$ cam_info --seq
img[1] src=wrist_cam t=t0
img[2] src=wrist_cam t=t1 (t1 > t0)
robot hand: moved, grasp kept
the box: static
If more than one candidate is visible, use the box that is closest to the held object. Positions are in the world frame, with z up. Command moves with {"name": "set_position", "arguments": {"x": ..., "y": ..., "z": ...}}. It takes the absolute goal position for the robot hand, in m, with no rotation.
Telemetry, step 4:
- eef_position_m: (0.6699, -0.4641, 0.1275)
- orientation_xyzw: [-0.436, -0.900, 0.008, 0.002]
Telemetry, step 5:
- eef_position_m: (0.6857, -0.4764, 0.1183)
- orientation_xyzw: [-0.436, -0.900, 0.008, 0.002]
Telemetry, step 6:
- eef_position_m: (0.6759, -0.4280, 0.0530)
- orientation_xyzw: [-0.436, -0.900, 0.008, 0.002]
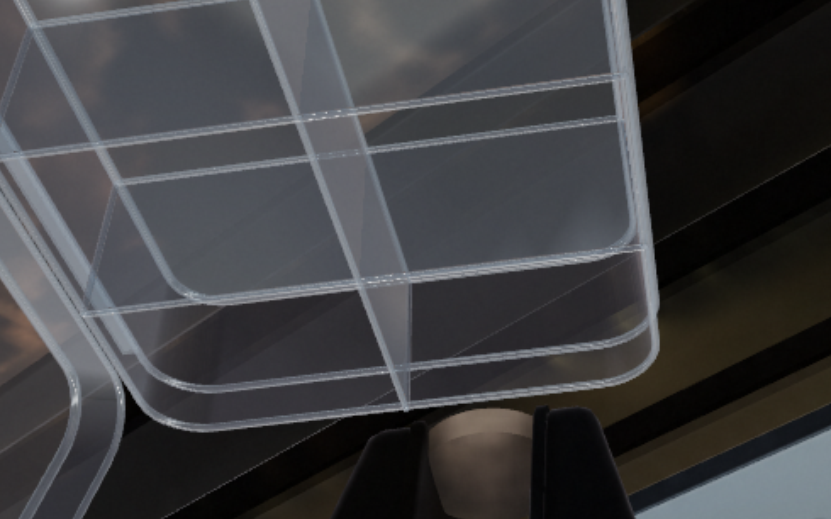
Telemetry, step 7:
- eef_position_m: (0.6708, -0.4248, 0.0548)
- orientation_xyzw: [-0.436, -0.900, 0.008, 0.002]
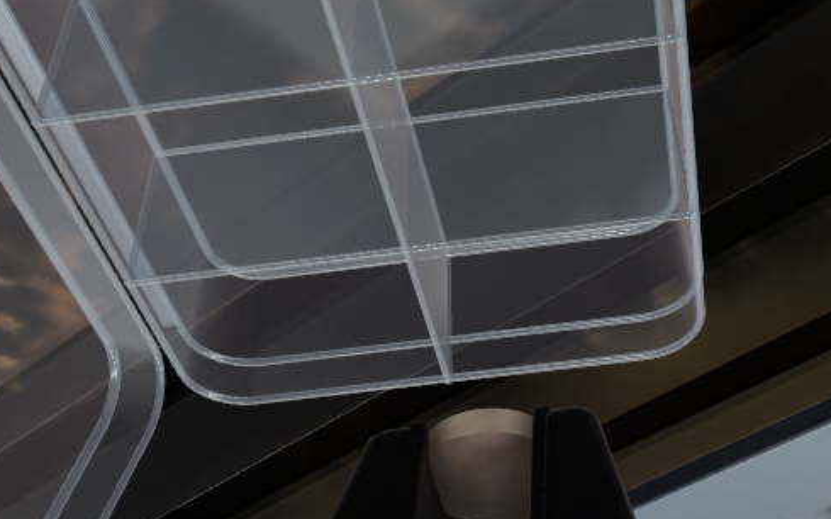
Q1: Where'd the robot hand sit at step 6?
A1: (0.6759, -0.4280, 0.0530)
